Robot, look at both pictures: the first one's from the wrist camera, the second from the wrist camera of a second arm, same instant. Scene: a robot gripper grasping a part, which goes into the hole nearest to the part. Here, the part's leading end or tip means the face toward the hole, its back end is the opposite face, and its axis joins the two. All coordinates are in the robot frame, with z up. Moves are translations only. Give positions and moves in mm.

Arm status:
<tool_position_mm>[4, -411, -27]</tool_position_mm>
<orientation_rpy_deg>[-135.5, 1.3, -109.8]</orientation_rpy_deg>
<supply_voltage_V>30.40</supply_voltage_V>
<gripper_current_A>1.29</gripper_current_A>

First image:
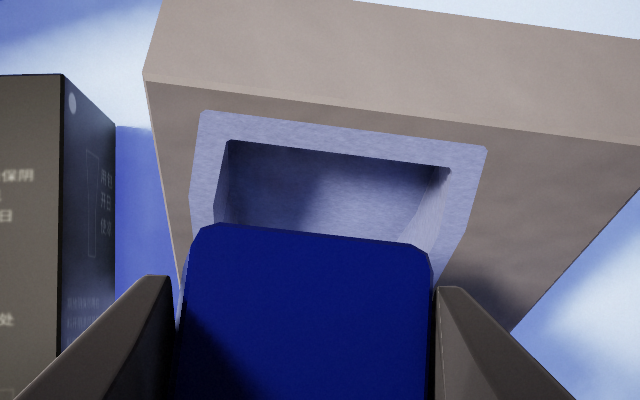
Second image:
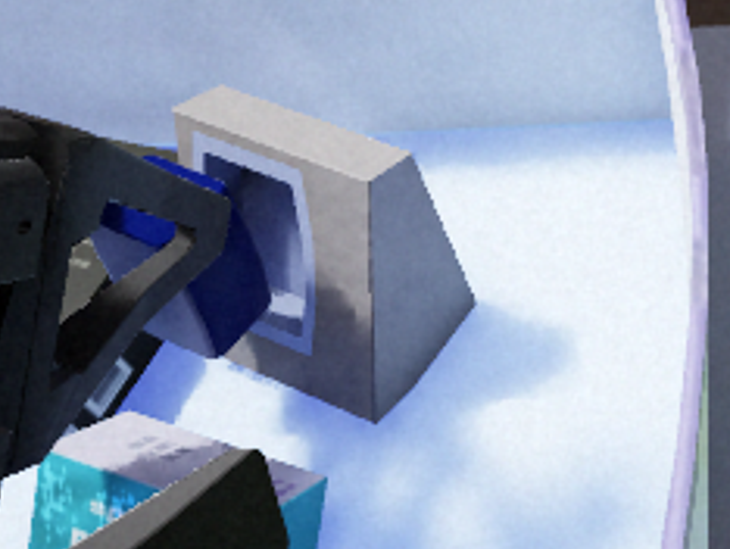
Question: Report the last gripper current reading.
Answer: 1.29 A
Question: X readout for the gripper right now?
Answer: 4 mm
